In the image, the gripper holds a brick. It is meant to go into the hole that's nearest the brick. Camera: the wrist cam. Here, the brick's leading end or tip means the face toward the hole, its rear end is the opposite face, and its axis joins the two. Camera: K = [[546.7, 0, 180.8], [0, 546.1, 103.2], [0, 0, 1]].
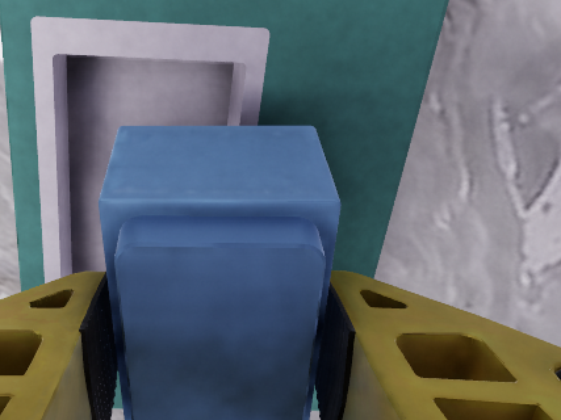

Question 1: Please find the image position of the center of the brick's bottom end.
(214, 271)
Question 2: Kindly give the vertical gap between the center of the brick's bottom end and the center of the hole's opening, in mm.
12.5
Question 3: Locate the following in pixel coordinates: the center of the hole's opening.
(144, 212)
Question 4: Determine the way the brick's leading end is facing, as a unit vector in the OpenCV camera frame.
[0.04, -0.48, 0.88]
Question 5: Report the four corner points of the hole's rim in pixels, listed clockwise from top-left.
(52, 53), (246, 62), (214, 333), (62, 330)
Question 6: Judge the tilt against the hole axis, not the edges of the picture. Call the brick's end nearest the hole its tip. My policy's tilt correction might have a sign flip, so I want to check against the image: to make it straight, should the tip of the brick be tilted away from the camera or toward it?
The tip should be tilted away from the camera.
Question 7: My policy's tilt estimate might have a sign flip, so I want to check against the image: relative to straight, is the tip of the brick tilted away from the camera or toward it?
The tip is tilted toward the camera.
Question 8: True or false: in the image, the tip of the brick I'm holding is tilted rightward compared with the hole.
True
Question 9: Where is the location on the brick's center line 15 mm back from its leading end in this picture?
(216, 339)
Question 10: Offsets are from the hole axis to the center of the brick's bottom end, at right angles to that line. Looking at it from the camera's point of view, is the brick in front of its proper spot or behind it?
behind
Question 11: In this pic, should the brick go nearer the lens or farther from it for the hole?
Nearer
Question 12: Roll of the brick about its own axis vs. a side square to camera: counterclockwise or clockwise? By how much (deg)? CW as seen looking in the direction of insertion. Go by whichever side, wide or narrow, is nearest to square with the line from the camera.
1° clockwise
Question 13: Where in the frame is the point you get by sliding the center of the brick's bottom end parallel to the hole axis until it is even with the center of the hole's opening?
(209, 229)
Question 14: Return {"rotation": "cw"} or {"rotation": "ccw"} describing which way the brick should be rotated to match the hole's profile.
{"rotation": "cw"}
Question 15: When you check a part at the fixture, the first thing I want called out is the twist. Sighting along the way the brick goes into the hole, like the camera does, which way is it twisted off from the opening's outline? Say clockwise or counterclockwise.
counterclockwise
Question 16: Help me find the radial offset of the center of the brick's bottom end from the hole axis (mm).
14.2
